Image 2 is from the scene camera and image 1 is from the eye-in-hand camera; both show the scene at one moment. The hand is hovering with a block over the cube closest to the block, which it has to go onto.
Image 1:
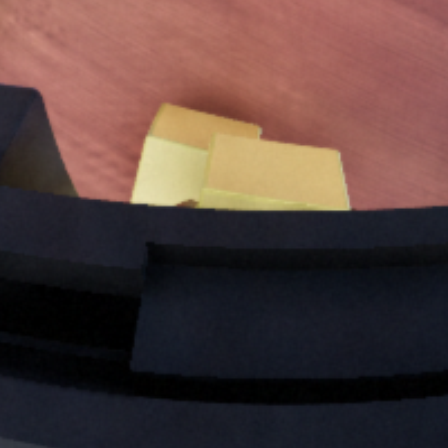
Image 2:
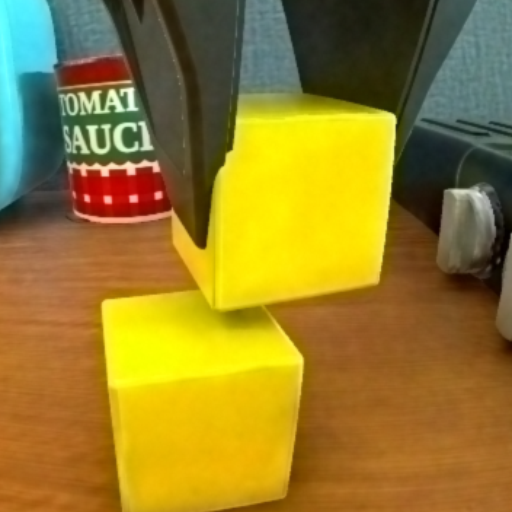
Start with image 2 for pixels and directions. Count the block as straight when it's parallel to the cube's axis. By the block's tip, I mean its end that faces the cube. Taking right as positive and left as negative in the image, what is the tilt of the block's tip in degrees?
-2°

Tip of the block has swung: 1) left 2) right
1

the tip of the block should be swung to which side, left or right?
right

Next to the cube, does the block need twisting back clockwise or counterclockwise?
clockwise

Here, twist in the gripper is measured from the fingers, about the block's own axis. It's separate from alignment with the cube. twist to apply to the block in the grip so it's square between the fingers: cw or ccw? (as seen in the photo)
ccw

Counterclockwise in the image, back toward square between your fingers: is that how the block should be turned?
Yes

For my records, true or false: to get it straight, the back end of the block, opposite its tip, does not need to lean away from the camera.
False

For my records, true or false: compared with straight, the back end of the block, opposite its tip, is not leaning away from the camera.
True

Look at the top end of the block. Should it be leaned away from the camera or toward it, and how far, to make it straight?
Away from the camera, 4 degrees

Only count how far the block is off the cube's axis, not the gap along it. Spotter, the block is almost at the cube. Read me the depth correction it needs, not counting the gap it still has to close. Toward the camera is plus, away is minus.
+13.7 mm

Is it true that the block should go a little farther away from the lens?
No

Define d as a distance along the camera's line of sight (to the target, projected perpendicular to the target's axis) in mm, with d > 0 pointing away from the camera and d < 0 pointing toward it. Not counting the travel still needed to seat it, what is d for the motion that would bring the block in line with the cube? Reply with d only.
-13.7

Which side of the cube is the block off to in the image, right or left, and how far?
Right, 13.6 mm

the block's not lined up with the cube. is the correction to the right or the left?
to the left

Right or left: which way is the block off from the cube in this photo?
It's off to the right.
